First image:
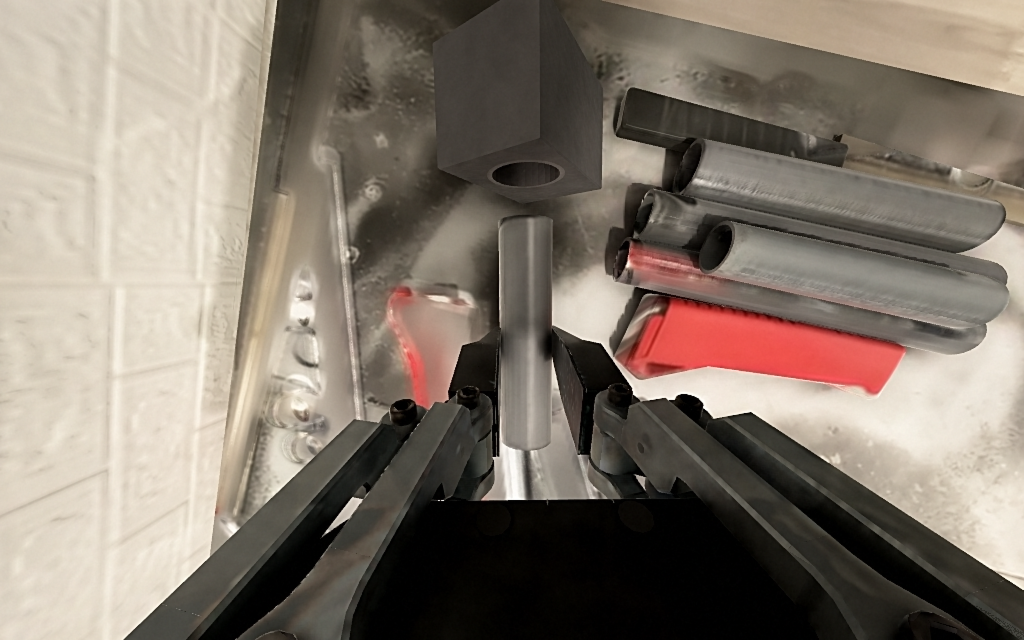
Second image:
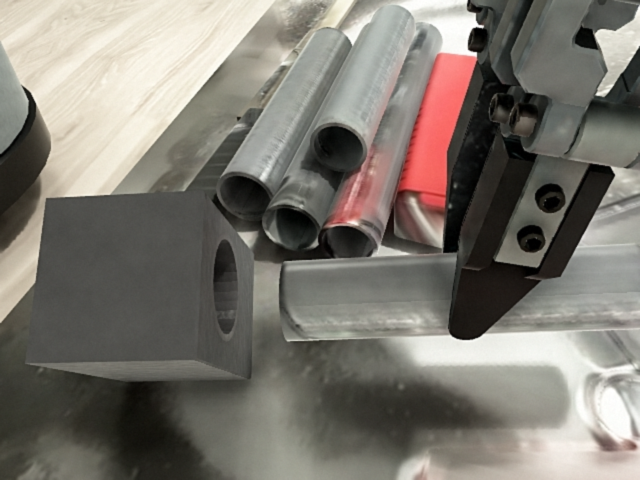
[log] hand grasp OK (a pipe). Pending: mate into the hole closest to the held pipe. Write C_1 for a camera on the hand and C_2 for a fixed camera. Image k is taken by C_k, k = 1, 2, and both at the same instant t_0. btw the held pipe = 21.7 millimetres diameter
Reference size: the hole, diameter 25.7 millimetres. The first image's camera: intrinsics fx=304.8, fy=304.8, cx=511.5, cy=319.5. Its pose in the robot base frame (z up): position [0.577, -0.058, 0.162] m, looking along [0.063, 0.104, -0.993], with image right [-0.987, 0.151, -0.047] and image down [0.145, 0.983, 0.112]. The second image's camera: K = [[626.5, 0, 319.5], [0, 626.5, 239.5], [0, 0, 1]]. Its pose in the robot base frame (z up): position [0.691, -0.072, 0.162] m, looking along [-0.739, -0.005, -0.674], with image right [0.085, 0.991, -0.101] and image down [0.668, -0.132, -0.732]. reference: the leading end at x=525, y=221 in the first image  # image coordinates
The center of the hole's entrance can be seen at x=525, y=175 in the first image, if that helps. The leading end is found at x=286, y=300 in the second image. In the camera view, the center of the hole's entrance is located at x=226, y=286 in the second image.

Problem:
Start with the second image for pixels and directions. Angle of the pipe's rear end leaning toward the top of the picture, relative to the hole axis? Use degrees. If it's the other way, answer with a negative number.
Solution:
0.7
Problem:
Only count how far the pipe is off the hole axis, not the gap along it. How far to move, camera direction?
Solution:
4.4 mm toward the camera.
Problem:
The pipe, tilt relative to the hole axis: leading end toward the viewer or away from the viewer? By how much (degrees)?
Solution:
1.4° away
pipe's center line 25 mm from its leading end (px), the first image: x=525, y=283
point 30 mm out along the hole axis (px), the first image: x=526, y=255
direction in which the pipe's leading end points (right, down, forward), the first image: [-0.01, -1.00, -0.09]
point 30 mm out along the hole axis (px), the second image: x=336, y=282
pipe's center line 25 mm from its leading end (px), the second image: x=377, y=297
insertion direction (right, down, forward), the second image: [-0.99, 0.04, 0.11]
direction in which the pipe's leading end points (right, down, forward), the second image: [-0.99, 0.05, 0.13]
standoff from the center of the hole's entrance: 0.0157 m
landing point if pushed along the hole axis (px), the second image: x=230, y=302
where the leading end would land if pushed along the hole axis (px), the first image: x=525, y=181
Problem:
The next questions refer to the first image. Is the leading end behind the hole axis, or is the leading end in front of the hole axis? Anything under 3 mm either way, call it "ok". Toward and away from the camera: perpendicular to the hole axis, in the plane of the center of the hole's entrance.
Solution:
behind
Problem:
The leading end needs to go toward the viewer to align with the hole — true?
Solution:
yes
